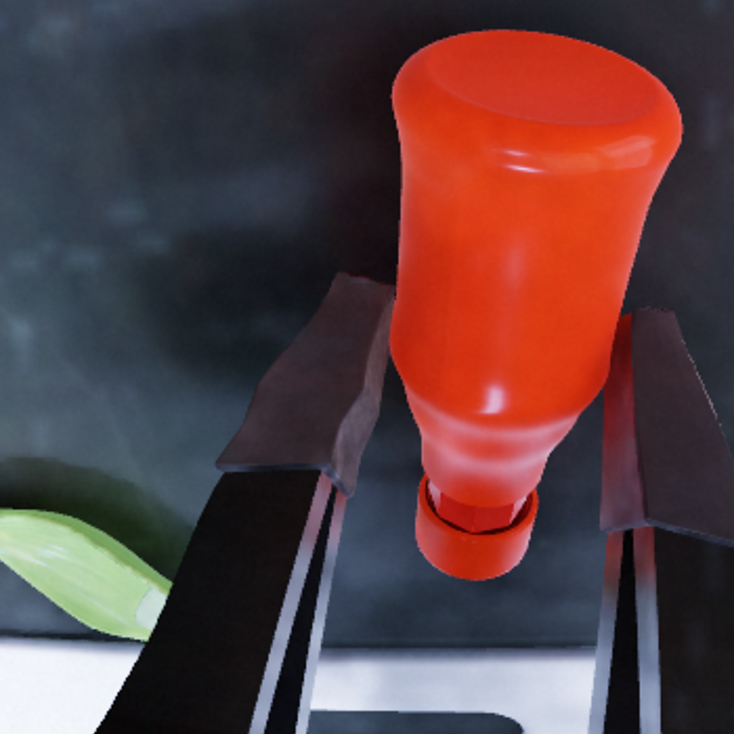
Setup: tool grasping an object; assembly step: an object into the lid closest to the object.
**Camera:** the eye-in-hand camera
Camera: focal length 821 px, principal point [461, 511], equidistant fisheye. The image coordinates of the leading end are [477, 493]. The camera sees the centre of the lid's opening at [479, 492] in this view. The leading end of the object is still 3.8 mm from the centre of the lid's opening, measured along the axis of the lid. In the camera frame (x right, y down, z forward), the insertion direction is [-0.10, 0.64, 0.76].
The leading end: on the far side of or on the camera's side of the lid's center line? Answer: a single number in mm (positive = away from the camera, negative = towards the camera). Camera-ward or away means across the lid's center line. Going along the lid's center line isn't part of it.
-3.6
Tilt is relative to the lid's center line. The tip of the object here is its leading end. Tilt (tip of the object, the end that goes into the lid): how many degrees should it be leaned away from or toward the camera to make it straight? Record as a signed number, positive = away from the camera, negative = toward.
-5°
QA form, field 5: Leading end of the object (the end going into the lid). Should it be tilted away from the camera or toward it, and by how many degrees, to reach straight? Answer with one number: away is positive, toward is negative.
-5°
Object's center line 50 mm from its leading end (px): [517, 238]
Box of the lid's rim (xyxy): [428, 455, 529, 532]
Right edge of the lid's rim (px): [529, 501]
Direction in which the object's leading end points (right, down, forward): [-0.08, 0.58, 0.81]
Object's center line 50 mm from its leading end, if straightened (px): [522, 221]
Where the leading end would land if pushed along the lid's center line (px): [474, 508]
